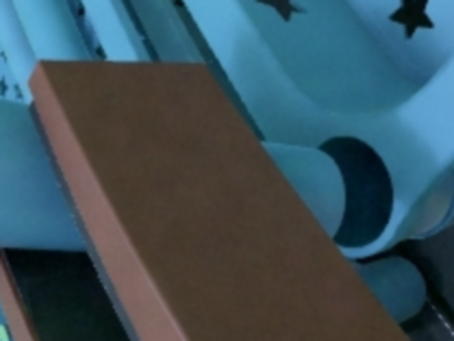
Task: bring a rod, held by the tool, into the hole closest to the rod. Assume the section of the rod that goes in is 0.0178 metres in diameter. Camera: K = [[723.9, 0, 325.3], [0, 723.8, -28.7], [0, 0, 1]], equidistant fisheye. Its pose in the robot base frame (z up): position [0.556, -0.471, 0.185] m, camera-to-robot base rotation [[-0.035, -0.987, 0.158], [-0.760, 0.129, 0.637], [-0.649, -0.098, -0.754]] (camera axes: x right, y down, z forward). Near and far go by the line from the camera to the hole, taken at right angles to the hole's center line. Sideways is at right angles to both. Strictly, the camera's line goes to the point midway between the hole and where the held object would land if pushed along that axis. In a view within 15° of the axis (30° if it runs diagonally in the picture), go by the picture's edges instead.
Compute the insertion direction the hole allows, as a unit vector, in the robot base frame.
[0.00, 0.00, -1.00]

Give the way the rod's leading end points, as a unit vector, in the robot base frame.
[-0.16, -0.13, -0.98]

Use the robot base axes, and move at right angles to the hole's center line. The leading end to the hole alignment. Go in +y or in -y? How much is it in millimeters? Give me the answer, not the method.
-y, 4 mm

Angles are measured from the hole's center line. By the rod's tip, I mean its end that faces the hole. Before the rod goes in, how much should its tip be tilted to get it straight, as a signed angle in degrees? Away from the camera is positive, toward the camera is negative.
+6°

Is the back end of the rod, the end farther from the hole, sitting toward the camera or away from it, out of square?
Away from it

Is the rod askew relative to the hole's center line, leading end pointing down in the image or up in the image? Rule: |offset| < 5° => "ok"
down

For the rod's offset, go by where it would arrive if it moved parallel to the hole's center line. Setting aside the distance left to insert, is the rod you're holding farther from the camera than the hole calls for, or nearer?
Farther

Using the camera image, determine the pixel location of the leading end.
(313, 199)

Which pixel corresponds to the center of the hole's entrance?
(345, 192)

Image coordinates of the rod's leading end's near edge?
(349, 191)

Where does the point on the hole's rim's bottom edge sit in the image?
(357, 248)

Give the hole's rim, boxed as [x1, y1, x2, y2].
[303, 136, 392, 248]

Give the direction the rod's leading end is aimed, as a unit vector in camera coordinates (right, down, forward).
[0.74, 0.23, 0.63]

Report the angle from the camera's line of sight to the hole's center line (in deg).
40°

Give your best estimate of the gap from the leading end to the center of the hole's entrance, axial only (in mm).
4 mm

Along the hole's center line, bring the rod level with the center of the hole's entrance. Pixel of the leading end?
(328, 196)

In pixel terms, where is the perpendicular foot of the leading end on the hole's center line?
(331, 195)
